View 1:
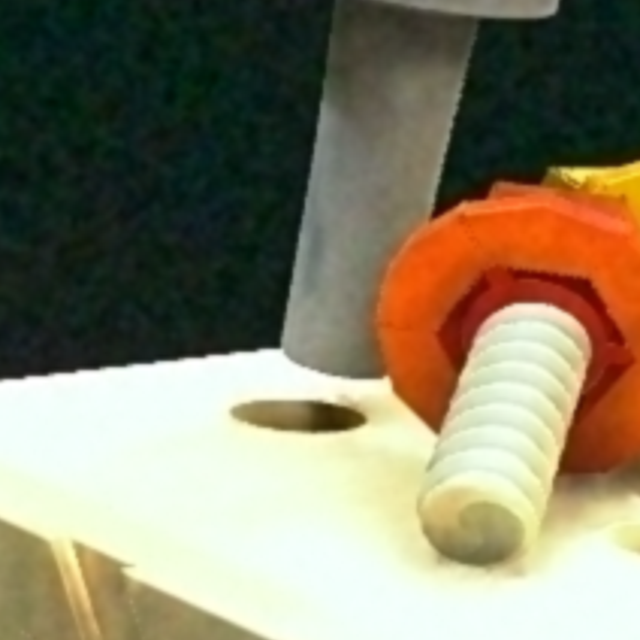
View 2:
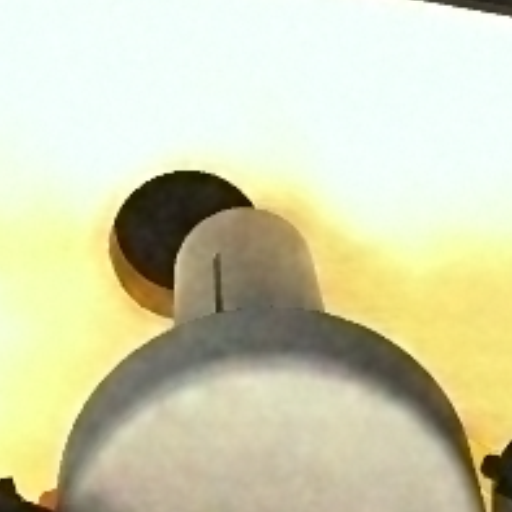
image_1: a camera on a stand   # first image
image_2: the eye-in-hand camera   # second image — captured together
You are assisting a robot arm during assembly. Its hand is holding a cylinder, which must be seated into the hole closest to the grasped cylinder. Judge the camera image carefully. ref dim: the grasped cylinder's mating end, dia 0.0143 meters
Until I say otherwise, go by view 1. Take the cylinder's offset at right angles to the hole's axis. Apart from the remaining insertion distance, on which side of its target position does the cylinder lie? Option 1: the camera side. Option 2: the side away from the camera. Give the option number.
2

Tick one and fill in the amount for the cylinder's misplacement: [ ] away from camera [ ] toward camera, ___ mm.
Away from camera, 3.9 mm
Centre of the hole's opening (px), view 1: [297, 415]
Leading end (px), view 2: [244, 270]
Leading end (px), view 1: [338, 360]

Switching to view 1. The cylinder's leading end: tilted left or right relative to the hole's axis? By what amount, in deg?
6.9° left

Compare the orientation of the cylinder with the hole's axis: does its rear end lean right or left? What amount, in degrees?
6.9° right
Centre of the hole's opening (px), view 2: [187, 246]
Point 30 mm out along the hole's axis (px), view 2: [188, 327]

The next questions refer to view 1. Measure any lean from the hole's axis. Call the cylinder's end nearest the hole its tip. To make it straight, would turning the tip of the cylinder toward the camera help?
Yes

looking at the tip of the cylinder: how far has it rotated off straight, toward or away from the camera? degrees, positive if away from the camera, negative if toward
+4.7°
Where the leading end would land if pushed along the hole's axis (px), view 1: [335, 410]
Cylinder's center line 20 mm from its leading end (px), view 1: [370, 199]
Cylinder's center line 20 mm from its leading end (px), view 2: [252, 356]
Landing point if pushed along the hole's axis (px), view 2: [242, 255]
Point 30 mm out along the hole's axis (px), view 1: [314, 163]

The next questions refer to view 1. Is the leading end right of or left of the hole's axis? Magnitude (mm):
4.3 mm right

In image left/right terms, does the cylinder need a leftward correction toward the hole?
Yes
